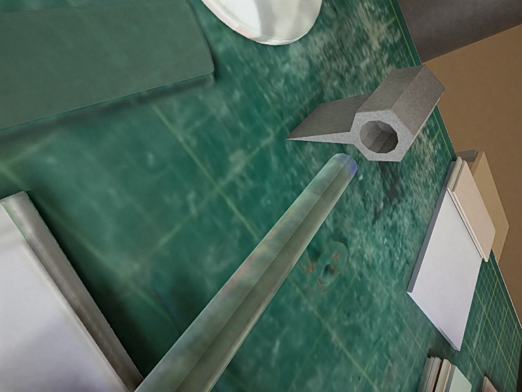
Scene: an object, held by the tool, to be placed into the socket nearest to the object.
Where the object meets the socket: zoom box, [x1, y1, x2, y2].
[220, 60, 400, 240]
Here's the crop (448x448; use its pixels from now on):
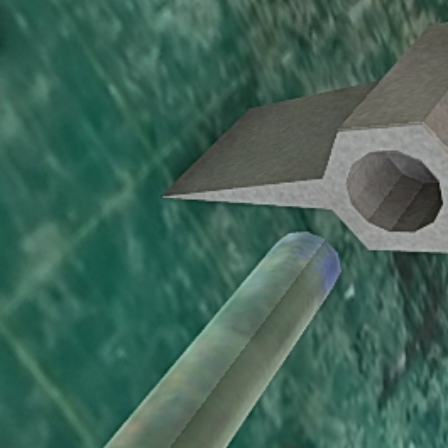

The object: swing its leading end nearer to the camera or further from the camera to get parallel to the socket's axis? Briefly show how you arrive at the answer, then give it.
If it were straight, the object would be seen about 48° from end-on
It's seen about 34° from end-on
Its tail end leans 48 - 34 = 14° nearer to the camera, so its leading end points further from the camera
Final answer: nearer

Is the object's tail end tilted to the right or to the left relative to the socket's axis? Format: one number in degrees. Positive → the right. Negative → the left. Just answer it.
1

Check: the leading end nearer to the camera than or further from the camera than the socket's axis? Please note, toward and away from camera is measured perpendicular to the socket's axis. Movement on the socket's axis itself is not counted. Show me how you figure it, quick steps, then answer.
Leading end at (309, 258), socket at (392, 193)
Gap along the axis ≈ 25.0 mm
Pushed straight in, it lands at (386, 160)
Its miss has a component of 24.6 px nearer to the camera
Scale that way ≈ 5.4 px/mm
Offset = 24.6 / 5.4 = 4.6 mm
Final answer: nearer

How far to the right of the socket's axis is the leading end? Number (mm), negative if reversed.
-3.7
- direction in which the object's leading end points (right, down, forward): [0.54, -0.54, 0.65]
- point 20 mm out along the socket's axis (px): (334, 270)
